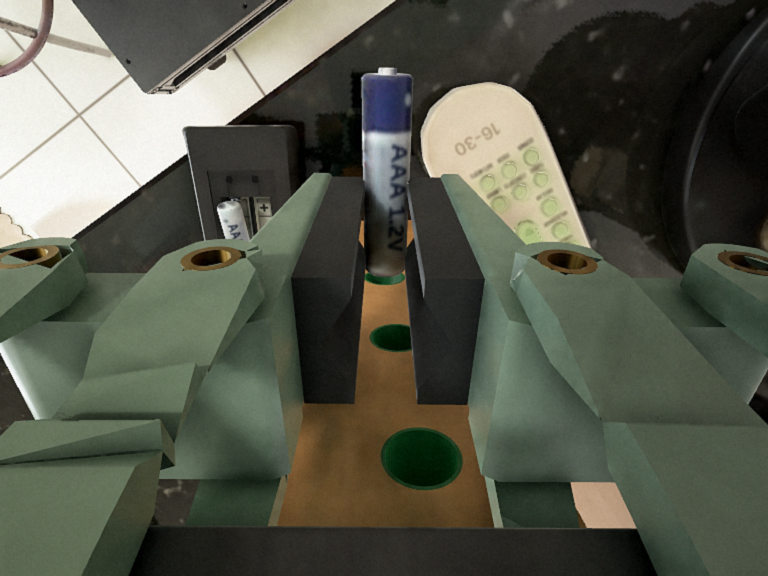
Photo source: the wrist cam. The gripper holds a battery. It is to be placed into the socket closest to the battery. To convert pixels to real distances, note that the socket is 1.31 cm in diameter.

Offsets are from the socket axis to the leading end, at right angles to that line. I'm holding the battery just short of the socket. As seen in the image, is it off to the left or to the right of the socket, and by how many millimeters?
To the left, 3.3 mm
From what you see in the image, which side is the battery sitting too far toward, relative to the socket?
The left
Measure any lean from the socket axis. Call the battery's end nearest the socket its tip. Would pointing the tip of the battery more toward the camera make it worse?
No
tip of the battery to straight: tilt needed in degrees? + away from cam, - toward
-5°
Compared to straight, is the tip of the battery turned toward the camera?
No
